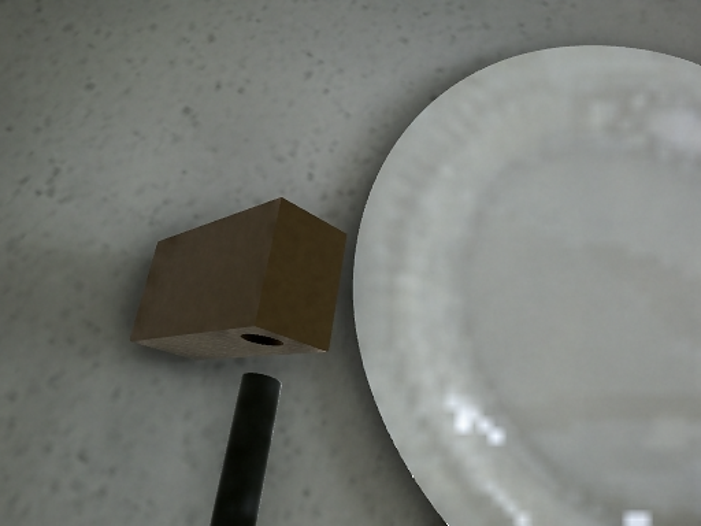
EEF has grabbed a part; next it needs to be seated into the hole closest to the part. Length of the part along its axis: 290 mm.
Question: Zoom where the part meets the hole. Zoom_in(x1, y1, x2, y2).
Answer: zoom_in(200, 300, 400, 500)
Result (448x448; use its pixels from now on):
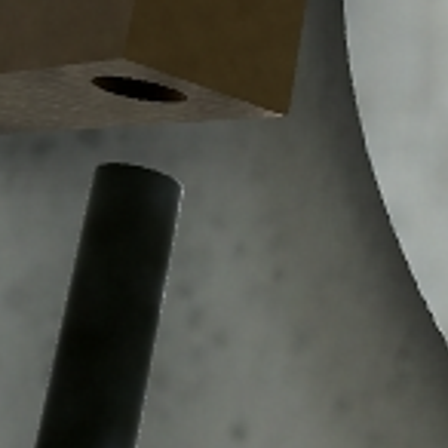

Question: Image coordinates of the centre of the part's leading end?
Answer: (139,175)

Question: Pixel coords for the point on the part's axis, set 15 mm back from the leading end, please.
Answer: (110,315)

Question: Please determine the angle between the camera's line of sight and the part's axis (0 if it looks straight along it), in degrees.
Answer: 75

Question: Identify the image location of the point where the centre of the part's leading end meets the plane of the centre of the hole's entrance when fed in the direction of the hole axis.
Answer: (156,90)

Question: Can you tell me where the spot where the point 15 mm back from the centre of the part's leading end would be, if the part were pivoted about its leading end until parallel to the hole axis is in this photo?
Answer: (111,317)

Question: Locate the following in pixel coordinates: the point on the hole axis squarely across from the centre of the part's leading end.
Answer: (122,174)

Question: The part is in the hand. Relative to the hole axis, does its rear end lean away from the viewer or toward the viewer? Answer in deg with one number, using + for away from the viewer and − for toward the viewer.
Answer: -7

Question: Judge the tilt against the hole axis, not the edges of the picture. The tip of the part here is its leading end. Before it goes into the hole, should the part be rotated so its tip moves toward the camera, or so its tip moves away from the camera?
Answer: It should be rotated so its tip moves toward the camera.

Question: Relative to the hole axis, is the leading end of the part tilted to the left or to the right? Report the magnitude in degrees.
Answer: 1° right

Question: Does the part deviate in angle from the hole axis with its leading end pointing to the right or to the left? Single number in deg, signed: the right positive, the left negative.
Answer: +1

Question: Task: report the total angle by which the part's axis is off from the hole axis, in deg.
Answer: 7
